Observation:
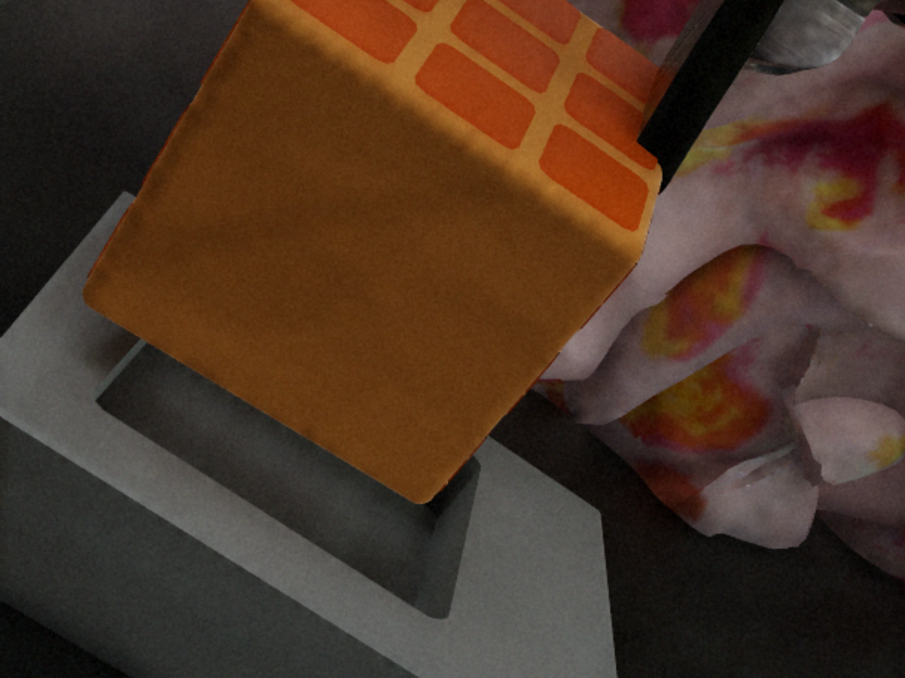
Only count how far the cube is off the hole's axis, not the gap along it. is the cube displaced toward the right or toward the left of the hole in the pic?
toward the left

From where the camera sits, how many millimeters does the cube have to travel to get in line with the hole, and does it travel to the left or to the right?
11.3 mm, to the right

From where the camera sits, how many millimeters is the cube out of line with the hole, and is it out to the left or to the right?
11.3 mm, to the left

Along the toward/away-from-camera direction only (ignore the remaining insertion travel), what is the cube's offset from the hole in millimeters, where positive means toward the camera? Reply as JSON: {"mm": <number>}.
{"mm": -3.1}

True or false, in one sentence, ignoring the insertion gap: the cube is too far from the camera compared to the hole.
True, it is too far from the camera.

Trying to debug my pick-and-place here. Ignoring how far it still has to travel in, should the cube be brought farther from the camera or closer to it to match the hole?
Closer

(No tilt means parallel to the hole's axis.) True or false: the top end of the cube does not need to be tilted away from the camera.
False

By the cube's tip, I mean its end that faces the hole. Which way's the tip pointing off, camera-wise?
Away from the camera.

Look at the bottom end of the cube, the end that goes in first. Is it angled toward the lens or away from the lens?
away
